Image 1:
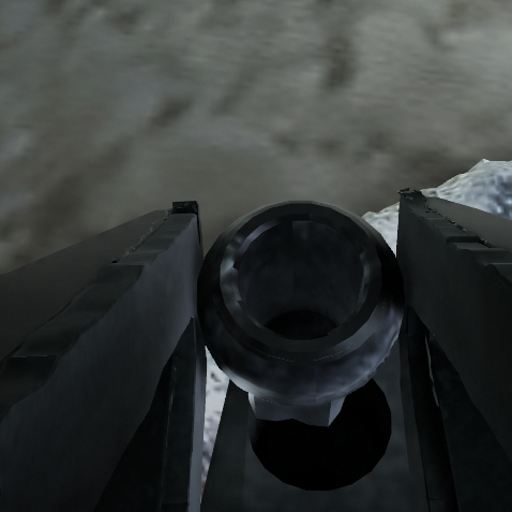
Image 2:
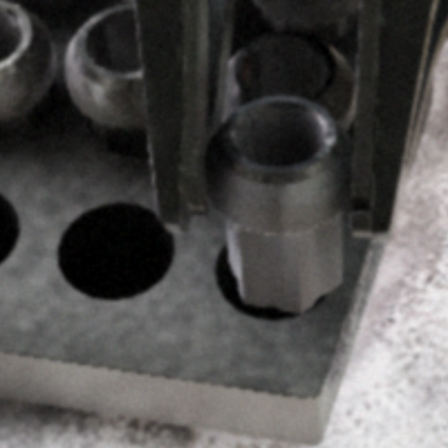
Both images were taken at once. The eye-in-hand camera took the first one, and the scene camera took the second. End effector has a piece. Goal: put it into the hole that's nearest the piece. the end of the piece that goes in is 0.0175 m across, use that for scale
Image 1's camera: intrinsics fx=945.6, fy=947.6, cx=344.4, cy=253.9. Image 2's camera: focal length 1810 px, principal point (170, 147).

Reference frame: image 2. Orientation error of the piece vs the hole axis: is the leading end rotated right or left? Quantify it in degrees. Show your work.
Leading end at (285, 273)
20 mm back along its center line: (281, 176)
If it were straight, that would be at (278, 195)
The difference has a component of 4.1 px right
At about 7.09 px/mm, that's 4.1 / 7.09 = 0.6 mm
Its rear end leans asin(0.6 / 20) = 2° that way, so its leading end points left
Final answer: left, 2°
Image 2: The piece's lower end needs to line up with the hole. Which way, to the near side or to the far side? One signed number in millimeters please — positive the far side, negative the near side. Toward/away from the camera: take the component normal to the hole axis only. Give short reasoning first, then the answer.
Image 2: leading end at (285, 273), hole at (275, 269)
Image 1: leading end at (300, 364), hole at (319, 421)
Let g be the gap along the axis, d the offset away from image 2's camera, and s the offset to the right in image 2
s ≈ 1.5 mm
In image 2 it looks -0.7 mm out along the axis: 0.55 g + 0.83 d = -0.7
In image 1 it looks 6.9 mm out along the axis: 0.42 g - 0.88 d - 0.22 s = 6.9
Solving: g = 6.5 mm, d = -5.1 mm
Final answer: 5.1
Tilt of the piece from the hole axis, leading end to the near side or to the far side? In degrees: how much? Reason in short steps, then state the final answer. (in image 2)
Leading end at (285, 273)
20 mm back along its center line: (281, 176)
If it were straight, that would be at (278, 195)
The difference has a component of 19.7 px to the far side
At about 5.71 px/mm, that's 19.7 / 5.71 = 3.5 mm
Its rear end leans asin(3.5 / 20) = 10° that way, so its leading end points to the near side
Final answer: near side, 10°
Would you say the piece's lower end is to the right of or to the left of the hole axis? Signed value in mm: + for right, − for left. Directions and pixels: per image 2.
1.5
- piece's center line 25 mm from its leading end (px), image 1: (301, 287)
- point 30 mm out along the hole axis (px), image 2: (264, 152)
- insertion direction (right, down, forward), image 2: [0.10, 0.61, 0.79]
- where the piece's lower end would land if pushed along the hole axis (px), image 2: (287, 297)
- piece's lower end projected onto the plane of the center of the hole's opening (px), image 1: (300, 388)
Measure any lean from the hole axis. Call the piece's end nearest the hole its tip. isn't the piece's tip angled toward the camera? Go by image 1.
no
